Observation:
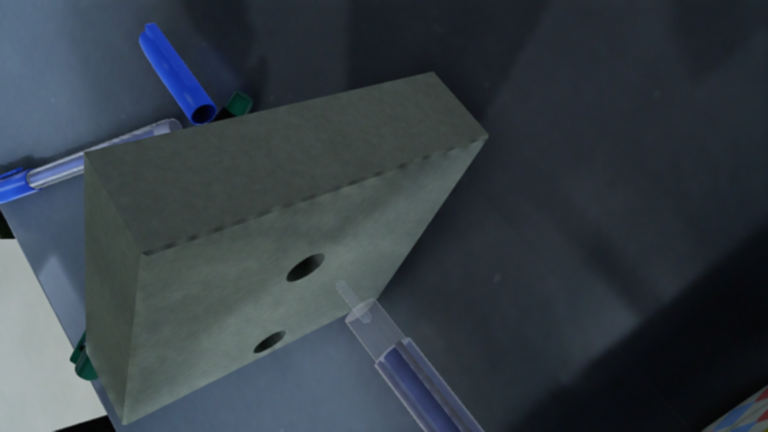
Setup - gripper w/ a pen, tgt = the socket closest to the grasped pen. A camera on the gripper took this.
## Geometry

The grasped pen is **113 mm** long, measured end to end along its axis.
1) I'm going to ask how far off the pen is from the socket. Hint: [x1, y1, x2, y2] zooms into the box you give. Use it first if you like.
[190, 112, 510, 432]
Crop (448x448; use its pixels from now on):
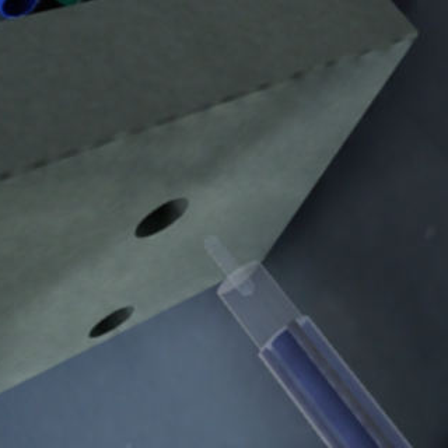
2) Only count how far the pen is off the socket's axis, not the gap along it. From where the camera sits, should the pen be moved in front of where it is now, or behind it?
behind
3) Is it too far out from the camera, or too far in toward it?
Too far in toward the camera, 10.7 mm.
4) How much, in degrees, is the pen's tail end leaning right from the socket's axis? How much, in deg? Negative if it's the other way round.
+2.9
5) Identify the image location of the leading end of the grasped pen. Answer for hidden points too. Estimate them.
(207, 237)
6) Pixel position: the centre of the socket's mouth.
(162, 218)
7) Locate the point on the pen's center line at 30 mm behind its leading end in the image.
(334, 401)
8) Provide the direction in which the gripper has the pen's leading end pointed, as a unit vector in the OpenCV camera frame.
[-0.61, -0.71, 0.35]
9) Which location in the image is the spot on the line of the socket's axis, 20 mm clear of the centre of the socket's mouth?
(229, 317)
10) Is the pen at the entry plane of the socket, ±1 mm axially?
no
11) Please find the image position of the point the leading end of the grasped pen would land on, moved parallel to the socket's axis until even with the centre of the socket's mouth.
(170, 183)
